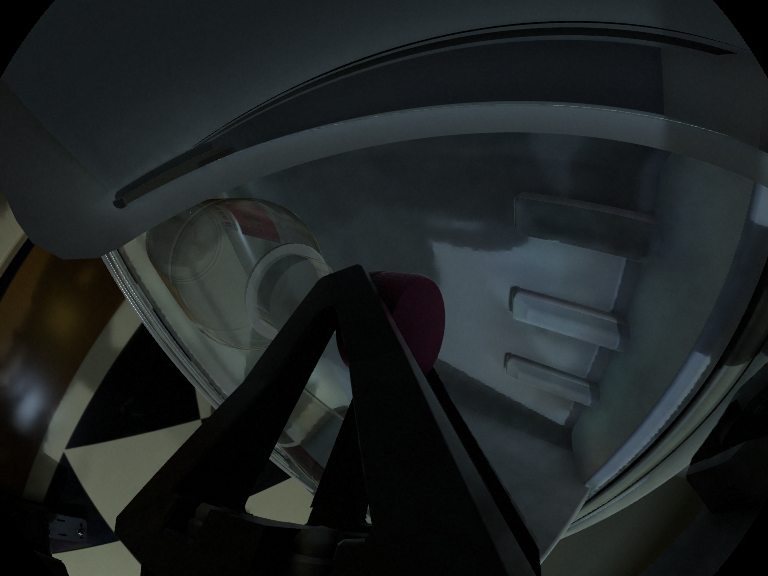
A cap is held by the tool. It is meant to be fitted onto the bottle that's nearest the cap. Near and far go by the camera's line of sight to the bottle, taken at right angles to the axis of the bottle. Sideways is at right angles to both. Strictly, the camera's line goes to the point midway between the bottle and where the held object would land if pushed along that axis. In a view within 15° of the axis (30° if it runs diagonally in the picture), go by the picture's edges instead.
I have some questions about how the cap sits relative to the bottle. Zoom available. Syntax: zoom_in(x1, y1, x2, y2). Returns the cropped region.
zoom_in(220, 220, 490, 490)
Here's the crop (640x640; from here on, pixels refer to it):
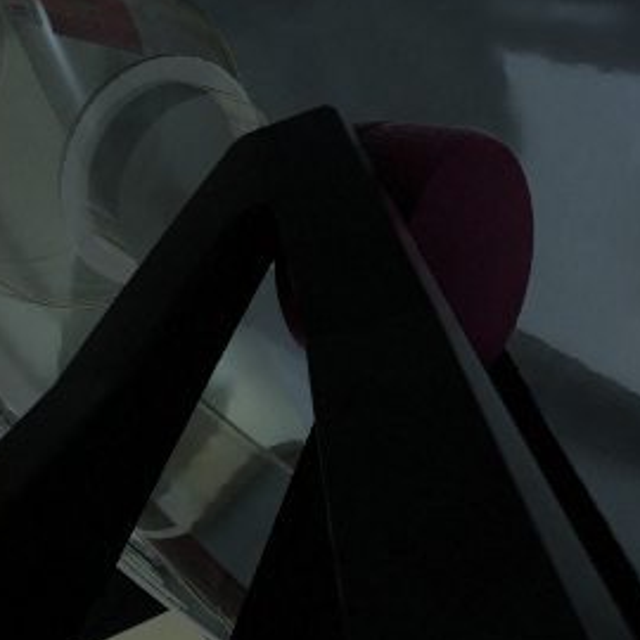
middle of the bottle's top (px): [208, 193]
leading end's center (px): [363, 245]
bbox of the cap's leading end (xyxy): [271, 119, 434, 367]
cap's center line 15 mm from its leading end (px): [468, 265]
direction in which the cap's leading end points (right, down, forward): [-0.79, -0.08, 0.61]
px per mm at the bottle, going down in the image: 8.1
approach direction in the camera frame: [-0.75, -0.24, 0.62]
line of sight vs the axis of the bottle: 39°
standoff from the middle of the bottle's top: 15 mm
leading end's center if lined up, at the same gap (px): [289, 232]
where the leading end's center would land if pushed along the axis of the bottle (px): [282, 210]
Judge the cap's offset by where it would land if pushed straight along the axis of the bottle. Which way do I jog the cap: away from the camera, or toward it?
toward
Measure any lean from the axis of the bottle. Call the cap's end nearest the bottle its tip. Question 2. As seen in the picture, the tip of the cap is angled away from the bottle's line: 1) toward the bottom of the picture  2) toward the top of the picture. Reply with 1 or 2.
1
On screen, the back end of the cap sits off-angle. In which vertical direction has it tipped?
Up
